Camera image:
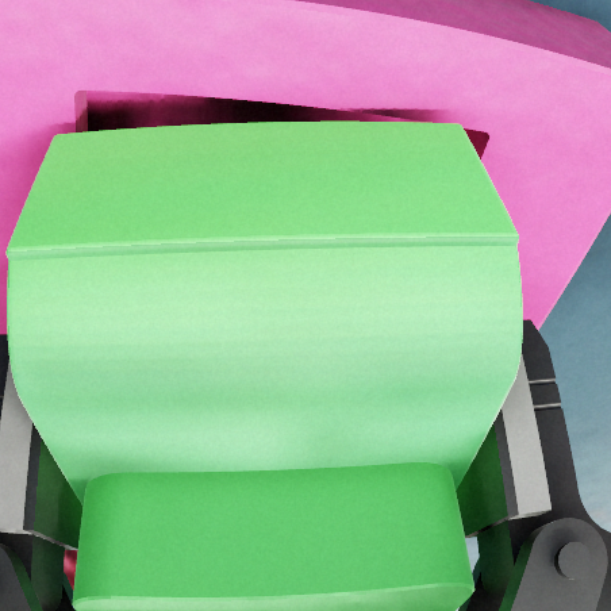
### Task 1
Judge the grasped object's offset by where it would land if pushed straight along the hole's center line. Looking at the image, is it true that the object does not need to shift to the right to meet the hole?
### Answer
No
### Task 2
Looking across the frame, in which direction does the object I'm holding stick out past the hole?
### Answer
To the left.
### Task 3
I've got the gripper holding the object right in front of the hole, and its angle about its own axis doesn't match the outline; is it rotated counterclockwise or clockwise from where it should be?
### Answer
It's rotated 9° counterclockwise from where it should be.
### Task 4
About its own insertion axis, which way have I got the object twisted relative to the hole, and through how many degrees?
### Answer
Counterclockwise, through 9 degrees.
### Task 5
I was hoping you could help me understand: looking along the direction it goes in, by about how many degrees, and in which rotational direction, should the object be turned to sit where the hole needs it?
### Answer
9° clockwise
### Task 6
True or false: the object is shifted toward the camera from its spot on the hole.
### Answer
True
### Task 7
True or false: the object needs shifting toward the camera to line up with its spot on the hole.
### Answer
False
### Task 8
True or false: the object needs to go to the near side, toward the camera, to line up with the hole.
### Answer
False
